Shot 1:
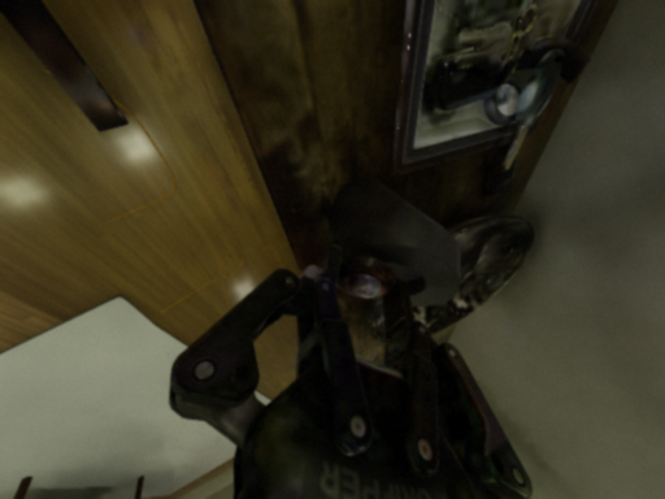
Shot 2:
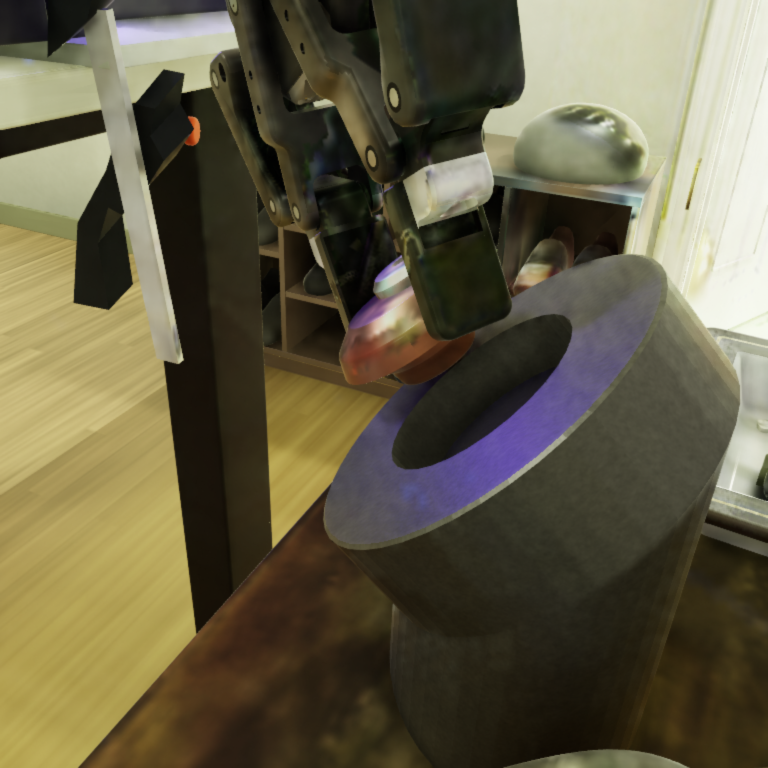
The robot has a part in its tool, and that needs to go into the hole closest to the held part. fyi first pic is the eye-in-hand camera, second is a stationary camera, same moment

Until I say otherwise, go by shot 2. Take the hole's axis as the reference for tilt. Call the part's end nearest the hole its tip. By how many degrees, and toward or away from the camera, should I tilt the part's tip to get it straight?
2 degrees, toward the camera.
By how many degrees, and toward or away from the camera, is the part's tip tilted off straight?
2 degrees, away from the camera.
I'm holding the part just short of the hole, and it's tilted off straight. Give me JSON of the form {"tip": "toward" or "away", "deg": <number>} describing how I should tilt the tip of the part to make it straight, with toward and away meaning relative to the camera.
{"tip": "toward", "deg": 2}
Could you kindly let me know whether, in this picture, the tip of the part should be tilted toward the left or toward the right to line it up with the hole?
The tip should be tilted toward the right.
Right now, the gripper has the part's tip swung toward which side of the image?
Left
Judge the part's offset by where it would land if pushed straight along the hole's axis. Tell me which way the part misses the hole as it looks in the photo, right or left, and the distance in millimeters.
Left, 2.3 millimeters
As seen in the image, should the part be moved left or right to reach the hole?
Right
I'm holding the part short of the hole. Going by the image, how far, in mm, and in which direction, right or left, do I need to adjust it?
2.3 mm, right
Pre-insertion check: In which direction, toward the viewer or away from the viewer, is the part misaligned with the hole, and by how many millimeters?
Away from the viewer, 32.5 mm
